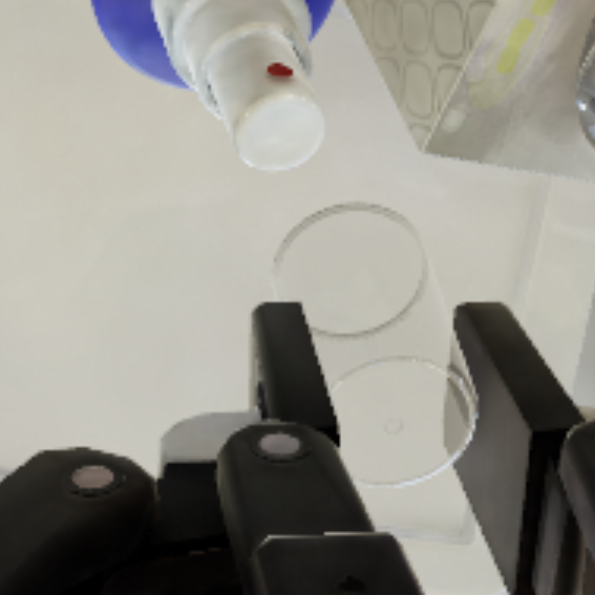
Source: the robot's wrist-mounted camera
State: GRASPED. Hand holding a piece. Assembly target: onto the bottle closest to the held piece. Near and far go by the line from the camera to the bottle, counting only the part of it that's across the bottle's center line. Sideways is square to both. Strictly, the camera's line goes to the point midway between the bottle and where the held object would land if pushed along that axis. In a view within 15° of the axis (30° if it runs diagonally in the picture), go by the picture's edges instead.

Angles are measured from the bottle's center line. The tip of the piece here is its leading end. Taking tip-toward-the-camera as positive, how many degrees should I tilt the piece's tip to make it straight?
13 degrees

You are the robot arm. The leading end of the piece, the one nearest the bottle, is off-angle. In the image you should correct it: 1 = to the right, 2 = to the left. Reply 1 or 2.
2

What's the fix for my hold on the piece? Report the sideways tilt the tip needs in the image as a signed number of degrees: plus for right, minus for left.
-4°

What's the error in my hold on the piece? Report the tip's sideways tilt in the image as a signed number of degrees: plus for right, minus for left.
4°

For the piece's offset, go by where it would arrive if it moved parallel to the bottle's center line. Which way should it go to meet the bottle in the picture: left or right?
Left

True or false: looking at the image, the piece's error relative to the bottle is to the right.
True
